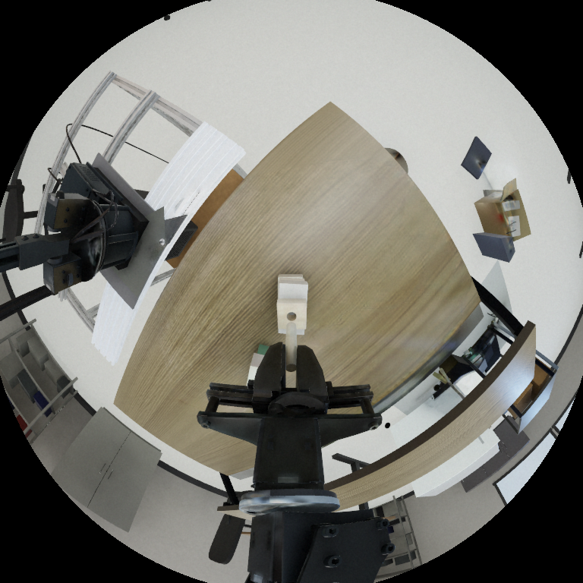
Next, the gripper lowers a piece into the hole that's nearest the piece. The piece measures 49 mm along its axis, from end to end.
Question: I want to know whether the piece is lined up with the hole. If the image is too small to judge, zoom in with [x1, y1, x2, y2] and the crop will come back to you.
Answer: [240, 290, 340, 390]
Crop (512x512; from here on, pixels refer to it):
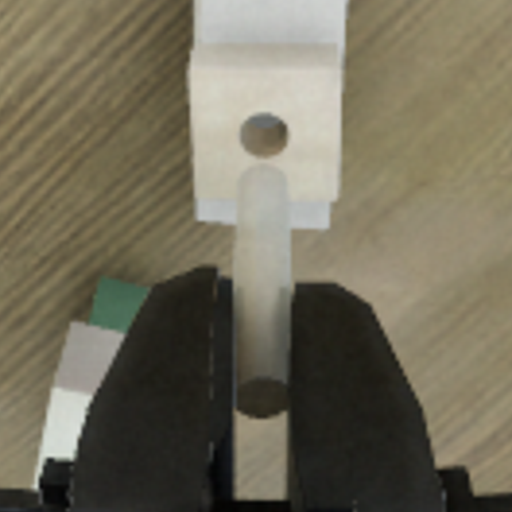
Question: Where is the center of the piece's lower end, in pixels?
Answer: (263, 184)
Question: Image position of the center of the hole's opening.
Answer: (264, 136)
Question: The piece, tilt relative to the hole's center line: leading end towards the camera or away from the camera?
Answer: towards
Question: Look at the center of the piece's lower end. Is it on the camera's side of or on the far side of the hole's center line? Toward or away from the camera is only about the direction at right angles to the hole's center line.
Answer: camera's side
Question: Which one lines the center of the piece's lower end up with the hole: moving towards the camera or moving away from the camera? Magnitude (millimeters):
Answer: away, 4.9 mm
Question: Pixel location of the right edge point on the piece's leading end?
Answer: (288, 184)
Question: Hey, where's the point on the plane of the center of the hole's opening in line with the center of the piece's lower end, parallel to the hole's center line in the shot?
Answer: (263, 113)
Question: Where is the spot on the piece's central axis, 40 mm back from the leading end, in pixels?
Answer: (261, 352)
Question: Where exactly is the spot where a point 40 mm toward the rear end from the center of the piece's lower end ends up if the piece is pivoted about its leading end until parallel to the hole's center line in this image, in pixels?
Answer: (261, 316)
